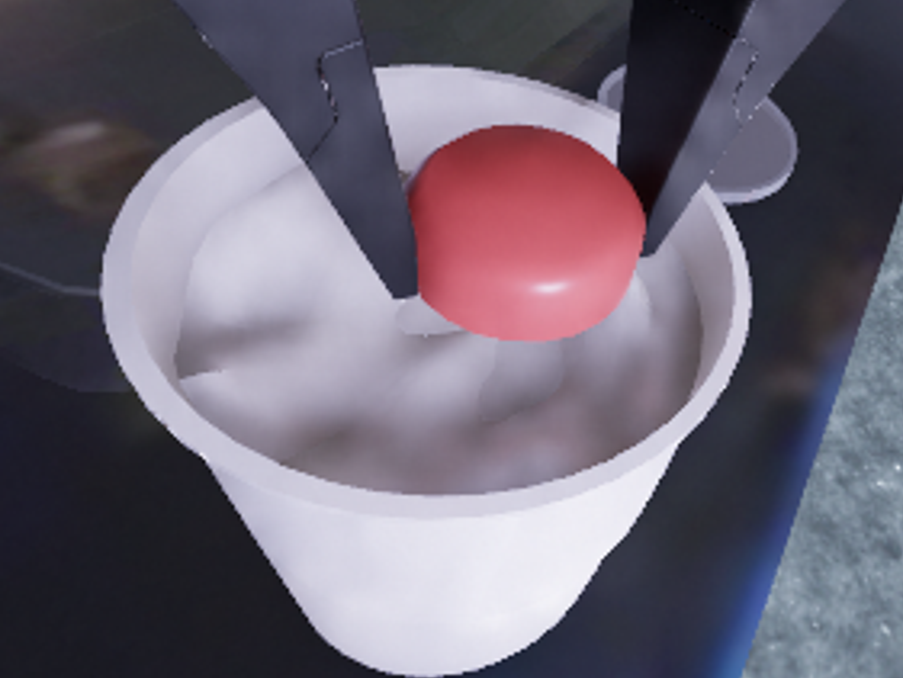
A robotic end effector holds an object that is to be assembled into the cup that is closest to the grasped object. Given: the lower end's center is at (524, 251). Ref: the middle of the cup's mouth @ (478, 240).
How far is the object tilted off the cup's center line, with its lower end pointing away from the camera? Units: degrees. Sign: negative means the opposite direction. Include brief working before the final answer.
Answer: Lower end at (524, 251)
10 mm back along its center line: (529, 215)
If it were straight, that would be at (529, 214)
The difference has a component of 0.7 px nearer to the camera
At about 3.9 px/mm, that's 0.7 / 3.9 = 0.2 mm
Its top leans asin(0.2 / 10) = 1° that way, so its lower end points further from the camera
=> 1
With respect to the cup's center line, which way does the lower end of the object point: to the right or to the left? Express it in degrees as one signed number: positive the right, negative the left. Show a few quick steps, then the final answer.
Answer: Lower end at (524, 251)
10 mm back along its center line: (529, 215)
If it were straight, that would be at (529, 214)
The difference has a component of 0.2 px to the left
At about 5.78 px/mm, that's 0.2 / 5.78 = 0.0 mm
Its top leans asin(0.0 / 10) = 0° that way
=> 0
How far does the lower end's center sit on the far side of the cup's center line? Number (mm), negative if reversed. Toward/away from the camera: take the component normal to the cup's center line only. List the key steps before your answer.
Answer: Lower end at (524, 251), cup at (478, 240)
Gap along the axis ≈ 3.6 mm
Pushed straight in, it lands at (522, 263)
Its miss has a component of 18.1 px nearer to the camera
Scale that way ≈ 3.82 px/mm
Offset = 18.1 / 3.82 = 4.7 mm
=> -4.7
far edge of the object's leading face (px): (530, 176)
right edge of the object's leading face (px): (633, 262)
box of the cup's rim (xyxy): [132, 76, 734, 495]
